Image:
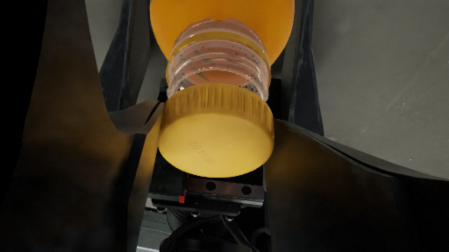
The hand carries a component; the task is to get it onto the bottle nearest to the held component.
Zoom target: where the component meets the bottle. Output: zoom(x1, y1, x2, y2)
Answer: zoom(150, 30, 310, 190)
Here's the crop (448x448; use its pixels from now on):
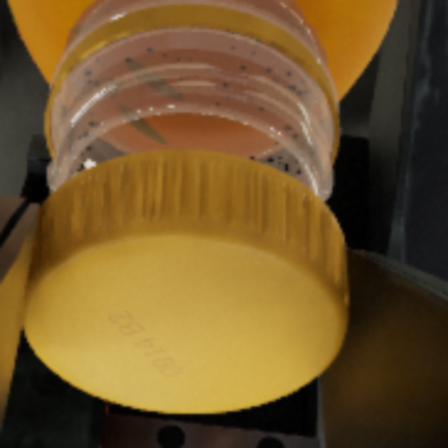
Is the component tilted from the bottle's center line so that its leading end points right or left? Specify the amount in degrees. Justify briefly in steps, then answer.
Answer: Leading end at (187, 259)
10 mm back along its center line: (184, 322)
If it were straight, that would be at (183, 321)
The difference has a component of 0.7 px right
At about 8.18 px/mm, that's 0.7 / 8.18 = 0.1 mm
Its rear end leans asin(0.1 / 10) = 1° that way, so its leading end points left
So: 1° left
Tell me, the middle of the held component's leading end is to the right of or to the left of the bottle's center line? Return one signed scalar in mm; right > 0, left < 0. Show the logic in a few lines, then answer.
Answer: Leading end at (187, 259), bottle at (188, 205)
Gap along the axis ≈ 4.6 mm
Pushed straight on, it lands at (188, 232)
Its miss has a component of 1.6 px right
Scale that way ≈ 7.75 px/mm
Offset = 1.6 / 7.75 = 0.2 mm
So: +0.2
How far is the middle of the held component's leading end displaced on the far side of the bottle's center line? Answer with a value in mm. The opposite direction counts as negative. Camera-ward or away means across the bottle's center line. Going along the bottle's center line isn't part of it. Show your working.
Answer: Leading end at (187, 259), bottle at (188, 205)
Gap along the axis ≈ 4.6 mm
Pushed straight on, it lands at (188, 232)
Its miss has a component of 26.6 px to the far side
Scale that way ≈ 5.13 px/mm
Offset = 26.6 / 5.13 = 5.2 mm
So: +5.2
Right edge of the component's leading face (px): (343, 266)
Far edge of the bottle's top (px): (183, 288)
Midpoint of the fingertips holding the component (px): (202, 213)
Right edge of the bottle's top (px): (324, 213)
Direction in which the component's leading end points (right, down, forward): [0.02, -0.79, 0.62]
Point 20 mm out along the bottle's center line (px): (181, 333)
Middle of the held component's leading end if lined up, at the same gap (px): (186, 232)
